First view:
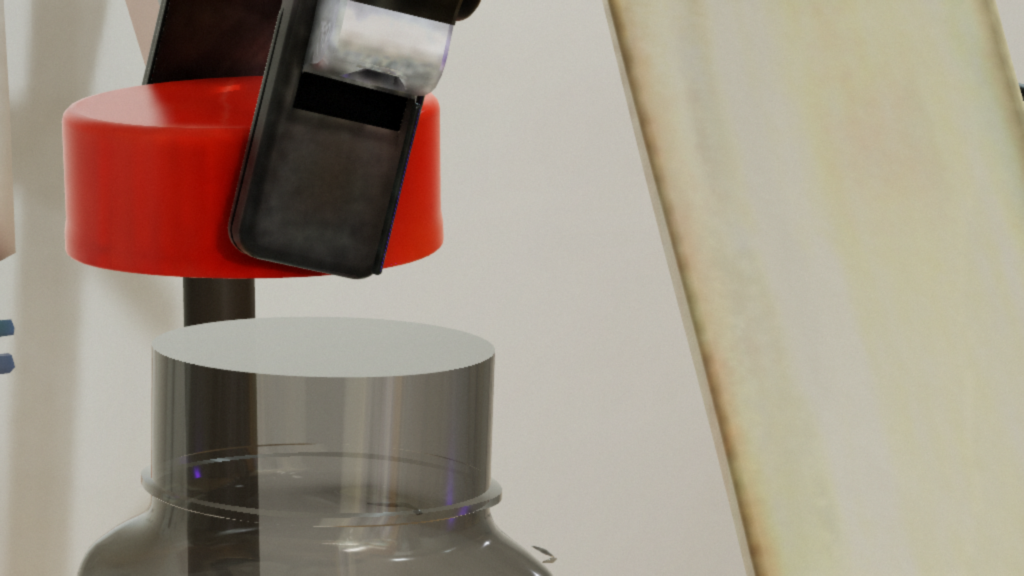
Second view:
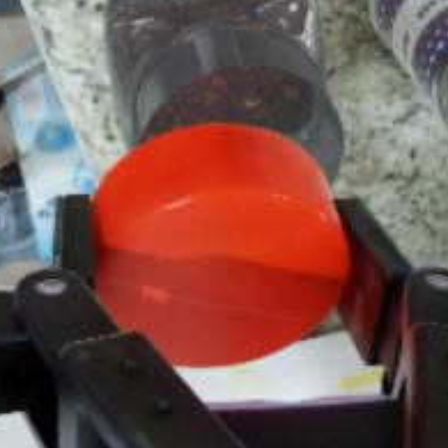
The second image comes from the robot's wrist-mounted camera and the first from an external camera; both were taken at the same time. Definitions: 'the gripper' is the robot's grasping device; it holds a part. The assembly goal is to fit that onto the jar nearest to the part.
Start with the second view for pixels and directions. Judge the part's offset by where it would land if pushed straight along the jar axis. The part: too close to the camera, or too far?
Too far

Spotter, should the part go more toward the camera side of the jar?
Yes

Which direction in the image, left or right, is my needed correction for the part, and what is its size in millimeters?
Right, 10 mm

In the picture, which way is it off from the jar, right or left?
left

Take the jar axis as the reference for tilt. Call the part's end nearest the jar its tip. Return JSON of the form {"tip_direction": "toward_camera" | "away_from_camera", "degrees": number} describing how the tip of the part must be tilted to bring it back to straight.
{"tip_direction": "away_from_camera", "degrees": 4}
